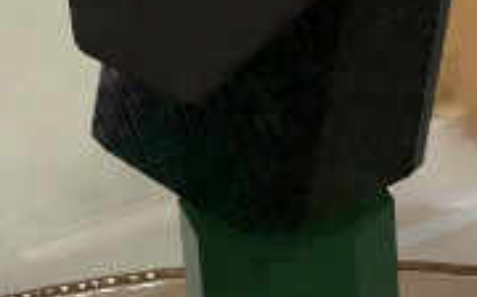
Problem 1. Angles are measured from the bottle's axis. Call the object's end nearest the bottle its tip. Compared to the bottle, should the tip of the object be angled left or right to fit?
Right.
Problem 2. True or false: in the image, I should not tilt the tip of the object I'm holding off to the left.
True
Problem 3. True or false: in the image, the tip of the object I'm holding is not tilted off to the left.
False
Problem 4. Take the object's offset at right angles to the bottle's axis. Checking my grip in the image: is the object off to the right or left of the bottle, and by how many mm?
Left, 2.5 mm
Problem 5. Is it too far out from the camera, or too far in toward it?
Too far out from the camera, 1.4 mm.
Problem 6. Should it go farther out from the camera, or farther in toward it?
Farther in toward the camera, 1.4 mm.
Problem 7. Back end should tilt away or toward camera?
away
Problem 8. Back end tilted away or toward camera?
toward
